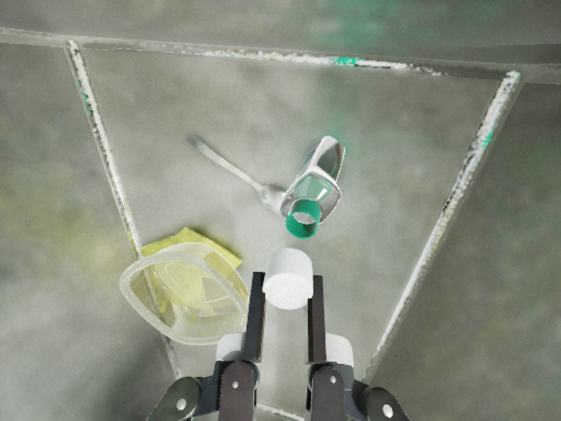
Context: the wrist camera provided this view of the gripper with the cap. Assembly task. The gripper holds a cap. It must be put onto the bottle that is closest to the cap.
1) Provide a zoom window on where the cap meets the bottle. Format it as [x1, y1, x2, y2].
[240, 180, 380, 320]
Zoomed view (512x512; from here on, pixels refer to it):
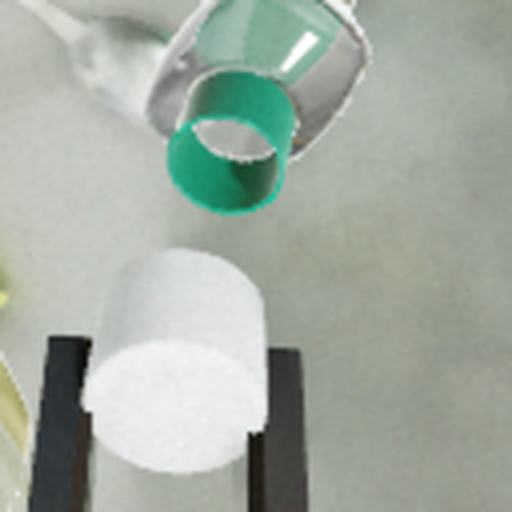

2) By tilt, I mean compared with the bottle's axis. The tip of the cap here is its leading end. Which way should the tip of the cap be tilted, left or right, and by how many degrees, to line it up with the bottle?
Right, 9 degrees

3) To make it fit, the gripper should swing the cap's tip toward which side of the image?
Right

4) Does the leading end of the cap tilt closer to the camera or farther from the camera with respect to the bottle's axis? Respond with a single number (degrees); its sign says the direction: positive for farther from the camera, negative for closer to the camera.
+4

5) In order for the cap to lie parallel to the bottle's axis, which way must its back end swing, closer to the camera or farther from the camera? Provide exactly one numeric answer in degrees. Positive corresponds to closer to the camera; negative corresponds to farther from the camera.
-4

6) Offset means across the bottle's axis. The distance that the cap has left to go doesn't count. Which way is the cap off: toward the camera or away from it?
Away from the camera, 4.3 mm.

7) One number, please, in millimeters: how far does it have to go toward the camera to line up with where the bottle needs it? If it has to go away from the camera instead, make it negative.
+4.3 mm

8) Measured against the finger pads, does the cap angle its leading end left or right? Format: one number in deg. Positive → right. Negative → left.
+2
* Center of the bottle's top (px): x=224, y=166
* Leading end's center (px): x=181, y=314
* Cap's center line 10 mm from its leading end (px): x=177, y=365
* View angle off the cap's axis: 42°
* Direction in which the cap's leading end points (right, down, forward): [0.09, -0.49, 0.87]
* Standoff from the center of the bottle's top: 31.4 mm
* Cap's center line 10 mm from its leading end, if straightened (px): x=165, y=366
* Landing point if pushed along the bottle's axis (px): x=220, y=187
